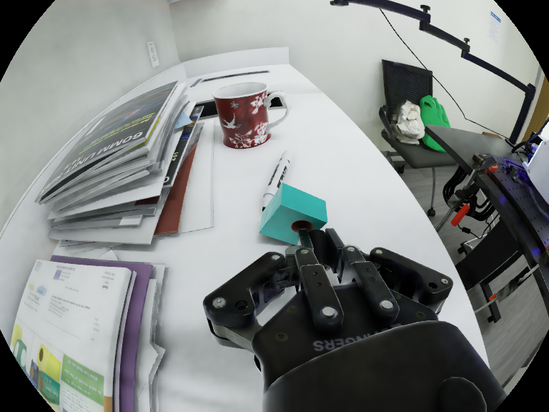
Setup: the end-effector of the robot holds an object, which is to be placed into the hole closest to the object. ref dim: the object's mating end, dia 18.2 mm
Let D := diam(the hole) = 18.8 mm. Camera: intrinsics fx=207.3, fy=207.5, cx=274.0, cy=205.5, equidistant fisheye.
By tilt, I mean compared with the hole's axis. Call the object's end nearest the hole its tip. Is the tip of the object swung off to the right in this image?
No.
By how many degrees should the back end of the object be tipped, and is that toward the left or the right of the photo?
5°, toward the left.
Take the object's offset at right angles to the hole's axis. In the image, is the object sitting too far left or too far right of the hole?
Right
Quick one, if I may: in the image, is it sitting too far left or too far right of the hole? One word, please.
right
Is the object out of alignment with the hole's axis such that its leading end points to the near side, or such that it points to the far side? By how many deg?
5° to the near side
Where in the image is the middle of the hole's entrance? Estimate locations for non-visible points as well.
[302, 227]
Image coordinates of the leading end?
[315, 234]
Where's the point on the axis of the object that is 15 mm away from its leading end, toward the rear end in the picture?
[317, 249]
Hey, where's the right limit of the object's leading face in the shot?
[325, 233]
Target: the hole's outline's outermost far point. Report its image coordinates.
[302, 233]
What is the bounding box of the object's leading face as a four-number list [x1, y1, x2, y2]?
[306, 229, 325, 238]
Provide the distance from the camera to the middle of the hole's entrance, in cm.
18.1 cm
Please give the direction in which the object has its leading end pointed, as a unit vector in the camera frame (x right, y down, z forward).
[-0.01, -0.78, 0.62]
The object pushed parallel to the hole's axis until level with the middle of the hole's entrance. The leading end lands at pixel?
[315, 228]
